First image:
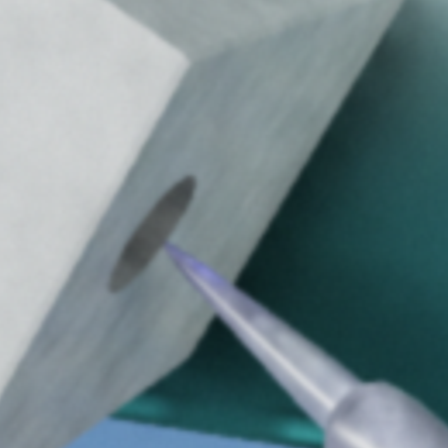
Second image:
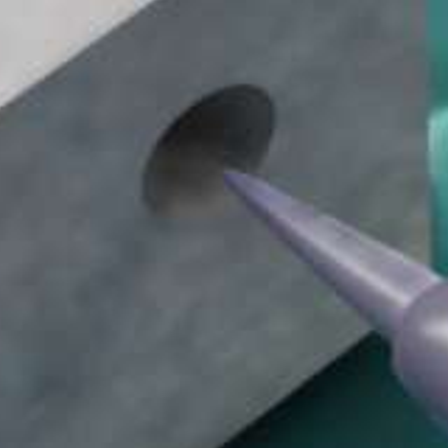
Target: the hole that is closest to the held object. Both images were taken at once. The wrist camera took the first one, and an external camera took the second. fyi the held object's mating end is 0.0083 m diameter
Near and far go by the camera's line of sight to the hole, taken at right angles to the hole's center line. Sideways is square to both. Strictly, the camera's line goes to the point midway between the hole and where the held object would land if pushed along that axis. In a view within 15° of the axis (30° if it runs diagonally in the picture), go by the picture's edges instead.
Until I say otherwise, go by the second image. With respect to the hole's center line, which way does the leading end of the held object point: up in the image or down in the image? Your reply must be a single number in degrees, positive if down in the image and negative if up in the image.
5
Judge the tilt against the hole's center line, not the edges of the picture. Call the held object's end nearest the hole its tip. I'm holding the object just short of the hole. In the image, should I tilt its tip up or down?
Up
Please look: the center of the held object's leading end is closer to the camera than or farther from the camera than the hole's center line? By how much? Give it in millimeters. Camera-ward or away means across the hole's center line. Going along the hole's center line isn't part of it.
farther, 0.1 mm
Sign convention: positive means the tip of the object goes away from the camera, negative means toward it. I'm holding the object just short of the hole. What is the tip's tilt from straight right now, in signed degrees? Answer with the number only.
14
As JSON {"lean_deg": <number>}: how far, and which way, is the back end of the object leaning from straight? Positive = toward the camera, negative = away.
{"lean_deg": 14}
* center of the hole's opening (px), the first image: (152, 234)
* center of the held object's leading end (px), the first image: (165, 244)
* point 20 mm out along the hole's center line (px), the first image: (350, 378)
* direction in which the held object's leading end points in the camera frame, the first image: [-0.70, -0.54, 0.47]
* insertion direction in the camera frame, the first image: [-0.81, -0.54, 0.23]
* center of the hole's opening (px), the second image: (209, 155)
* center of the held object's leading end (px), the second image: (220, 169)
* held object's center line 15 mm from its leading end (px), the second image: (359, 270)
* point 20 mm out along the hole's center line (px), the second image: (410, 346)
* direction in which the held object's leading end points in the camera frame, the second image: [-0.46, -0.46, 0.76]
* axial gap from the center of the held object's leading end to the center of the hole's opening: 1.3 mm
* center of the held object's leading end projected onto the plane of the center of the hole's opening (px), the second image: (208, 158)
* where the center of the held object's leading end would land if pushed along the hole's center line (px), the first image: (152, 235)
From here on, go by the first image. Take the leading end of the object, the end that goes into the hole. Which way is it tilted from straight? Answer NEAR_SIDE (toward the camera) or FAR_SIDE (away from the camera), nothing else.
FAR_SIDE
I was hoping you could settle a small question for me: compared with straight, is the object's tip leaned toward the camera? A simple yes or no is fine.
No
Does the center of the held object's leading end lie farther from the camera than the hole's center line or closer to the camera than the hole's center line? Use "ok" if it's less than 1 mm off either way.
ok
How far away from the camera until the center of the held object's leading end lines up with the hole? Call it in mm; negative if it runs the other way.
-0.2
